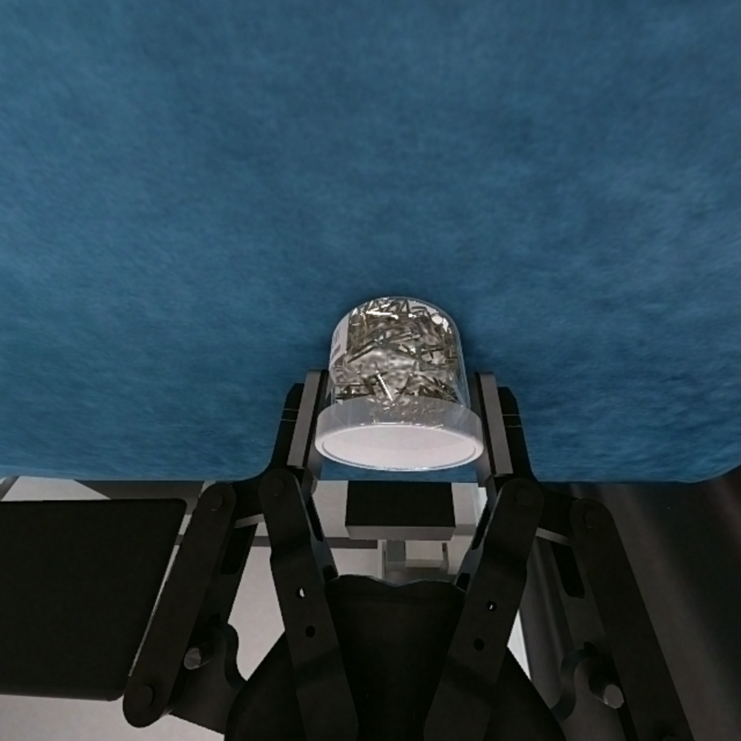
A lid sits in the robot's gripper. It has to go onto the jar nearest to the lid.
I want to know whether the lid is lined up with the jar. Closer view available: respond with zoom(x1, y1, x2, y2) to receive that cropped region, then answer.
zoom(280, 280, 540, 540)
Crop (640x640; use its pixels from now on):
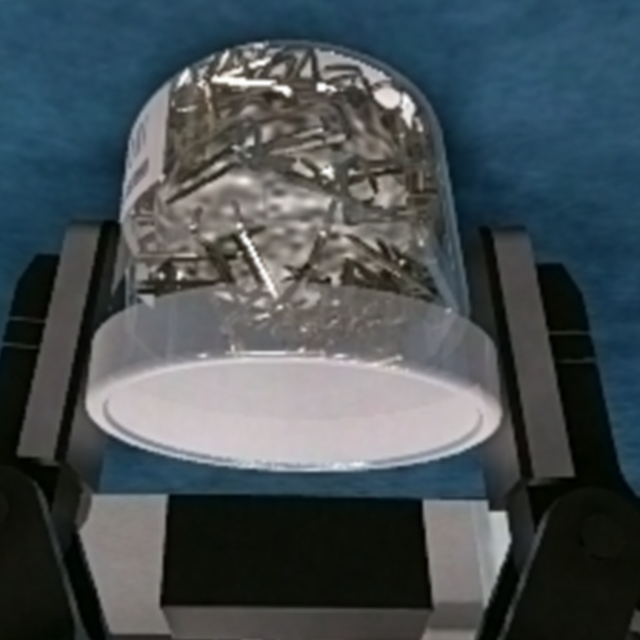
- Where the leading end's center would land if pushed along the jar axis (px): (289, 312)
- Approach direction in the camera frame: [0.03, -0.79, 0.61]
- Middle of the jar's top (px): (287, 321)
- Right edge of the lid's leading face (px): (492, 368)
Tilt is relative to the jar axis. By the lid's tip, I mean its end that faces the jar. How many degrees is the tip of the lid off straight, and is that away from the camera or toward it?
10°, toward the camera
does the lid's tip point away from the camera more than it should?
no
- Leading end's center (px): (290, 363)
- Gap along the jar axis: 8.8 mm
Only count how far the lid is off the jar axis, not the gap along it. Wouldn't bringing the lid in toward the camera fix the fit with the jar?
No
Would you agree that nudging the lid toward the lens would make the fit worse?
Yes
